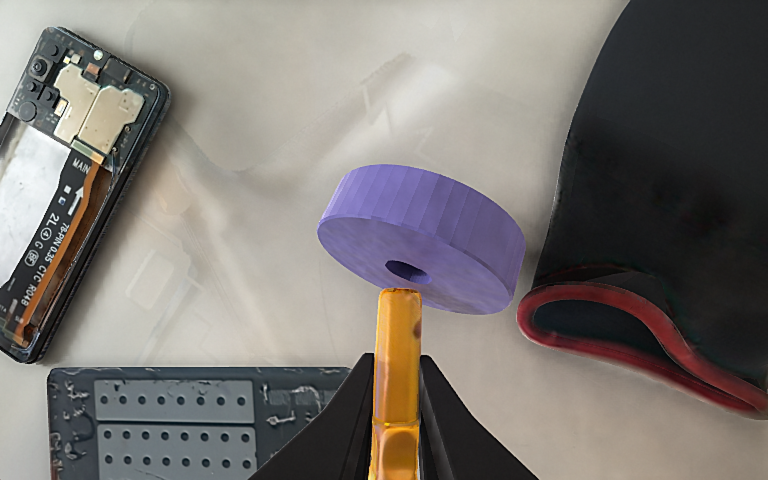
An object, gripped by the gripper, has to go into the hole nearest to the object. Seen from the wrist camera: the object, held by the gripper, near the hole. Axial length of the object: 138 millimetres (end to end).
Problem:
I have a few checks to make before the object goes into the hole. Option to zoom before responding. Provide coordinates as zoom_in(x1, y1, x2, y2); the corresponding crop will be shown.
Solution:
zoom_in(230, 240, 440, 450)
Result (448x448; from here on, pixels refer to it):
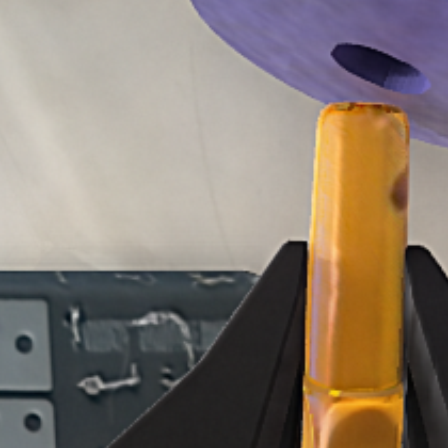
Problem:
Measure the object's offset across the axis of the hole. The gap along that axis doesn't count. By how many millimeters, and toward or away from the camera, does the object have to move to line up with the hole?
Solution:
8.5 mm toward the camera.
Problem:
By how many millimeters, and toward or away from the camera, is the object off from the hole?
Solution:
8.5 mm away from the camera.
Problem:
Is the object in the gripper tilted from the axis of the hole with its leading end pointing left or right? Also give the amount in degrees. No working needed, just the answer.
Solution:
19.3 degrees left
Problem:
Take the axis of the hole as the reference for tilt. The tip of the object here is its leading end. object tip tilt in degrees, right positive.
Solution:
-19.3
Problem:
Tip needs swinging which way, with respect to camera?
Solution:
Away from the camera.
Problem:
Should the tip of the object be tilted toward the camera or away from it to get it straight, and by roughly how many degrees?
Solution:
Away from the camera, 13.7°
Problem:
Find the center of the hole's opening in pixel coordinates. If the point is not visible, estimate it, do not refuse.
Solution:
(379, 69)
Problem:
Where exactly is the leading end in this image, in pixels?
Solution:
(364, 102)
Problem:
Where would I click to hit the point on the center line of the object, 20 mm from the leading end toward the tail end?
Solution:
(358, 254)
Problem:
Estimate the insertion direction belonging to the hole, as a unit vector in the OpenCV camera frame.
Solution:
[0.37, -0.85, 0.37]
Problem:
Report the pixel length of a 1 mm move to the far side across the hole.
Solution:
2.5
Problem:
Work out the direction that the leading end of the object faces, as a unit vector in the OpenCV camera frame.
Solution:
[0.05, -0.99, 0.16]
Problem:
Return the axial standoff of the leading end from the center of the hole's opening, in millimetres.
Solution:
2.5
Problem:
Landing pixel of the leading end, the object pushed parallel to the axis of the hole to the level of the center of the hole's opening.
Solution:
(370, 86)
